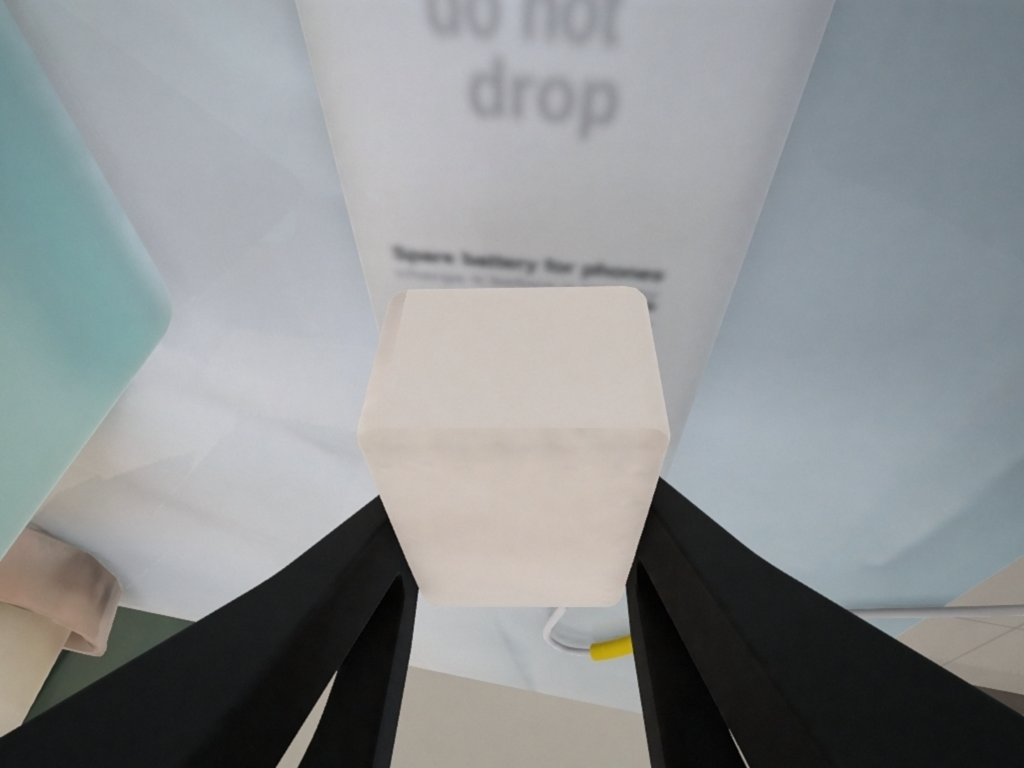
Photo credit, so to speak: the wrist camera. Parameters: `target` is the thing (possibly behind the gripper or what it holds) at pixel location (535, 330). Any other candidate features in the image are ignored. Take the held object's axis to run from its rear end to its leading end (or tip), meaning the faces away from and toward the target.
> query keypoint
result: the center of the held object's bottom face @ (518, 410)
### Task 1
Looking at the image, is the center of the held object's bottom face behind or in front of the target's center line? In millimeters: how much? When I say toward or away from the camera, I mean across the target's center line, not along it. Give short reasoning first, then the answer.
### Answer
Leading end at (518, 410), target at (535, 330)
Gap along the axis ≈ 20.0 mm
Pushed straight on, it lands at (536, 328)
Its miss has a component of 2.2 px toward the viewer
Scale that way ≈ 4.03 px/mm
Offset = 2.2 / 4.03 = 0.5 mm
Answer: in front, 0.5 mm
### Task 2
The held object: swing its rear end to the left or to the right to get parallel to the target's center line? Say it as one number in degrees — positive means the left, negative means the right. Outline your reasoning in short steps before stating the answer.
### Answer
Leading end at (518, 410)
20 mm back along its center line: (515, 526)
If it were straight, that would be at (493, 520)
The difference has a component of 22.5 px to the right
At about 7.27 px/mm, that's 22.5 / 7.27 = 3.1 mm
Its rear end leans asin(3.1 / 20) = 9° that way, so its leading end points to the left
Answer: 9
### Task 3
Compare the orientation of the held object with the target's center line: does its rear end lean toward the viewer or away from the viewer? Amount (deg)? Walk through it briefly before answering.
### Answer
If it were straight, the held object would be seen about 51° from end-on
It's seen about 53° from end-on
Its rear end leans 53 - 51 = 2° away from the viewer, so its leading end points toward the viewer
Answer: away, 2°
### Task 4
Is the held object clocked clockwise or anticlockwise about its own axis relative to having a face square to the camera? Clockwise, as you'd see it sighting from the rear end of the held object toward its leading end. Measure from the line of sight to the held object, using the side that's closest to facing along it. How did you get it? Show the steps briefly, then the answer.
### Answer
Across its leading end, its midline runs from (415, 410) to (623, 410)
Square to the camera, that would run from (414, 407) to (623, 413)
So it's rolled about 3° anticlockwise
Answer: anticlockwise
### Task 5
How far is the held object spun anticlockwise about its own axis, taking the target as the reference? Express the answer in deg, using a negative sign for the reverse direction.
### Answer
2
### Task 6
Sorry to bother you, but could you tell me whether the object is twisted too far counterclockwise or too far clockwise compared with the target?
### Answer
Counterclockwise
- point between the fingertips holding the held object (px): (519, 502)
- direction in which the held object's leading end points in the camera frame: [0.03, -0.77, 0.63]
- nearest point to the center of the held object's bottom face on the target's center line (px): (516, 412)
